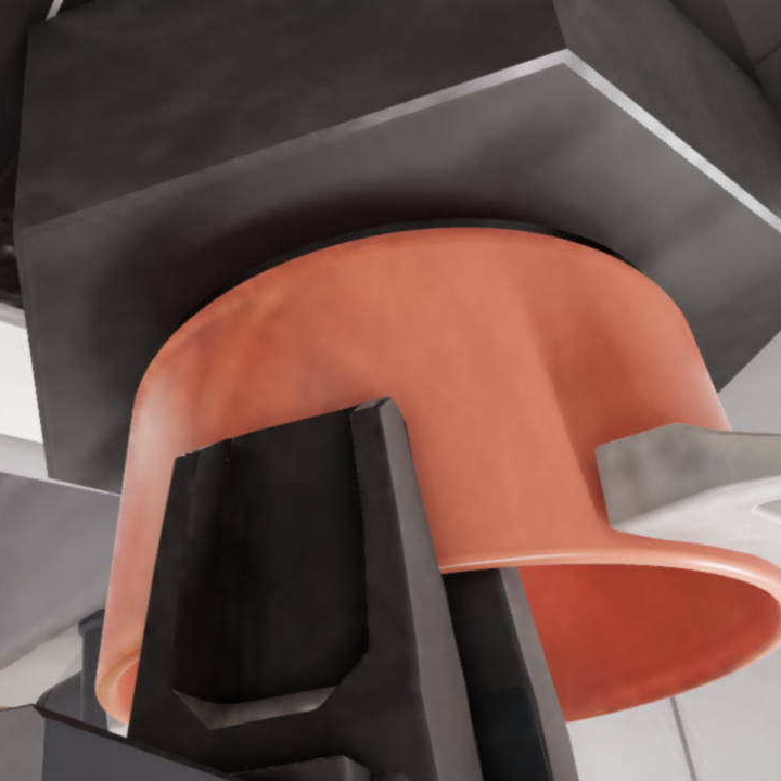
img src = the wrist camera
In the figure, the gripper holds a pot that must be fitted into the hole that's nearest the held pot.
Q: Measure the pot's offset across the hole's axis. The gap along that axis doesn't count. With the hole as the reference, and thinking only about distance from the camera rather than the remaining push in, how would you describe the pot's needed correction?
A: Further from the camera
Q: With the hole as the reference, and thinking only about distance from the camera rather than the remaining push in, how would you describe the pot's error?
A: Closer to the camera than the target
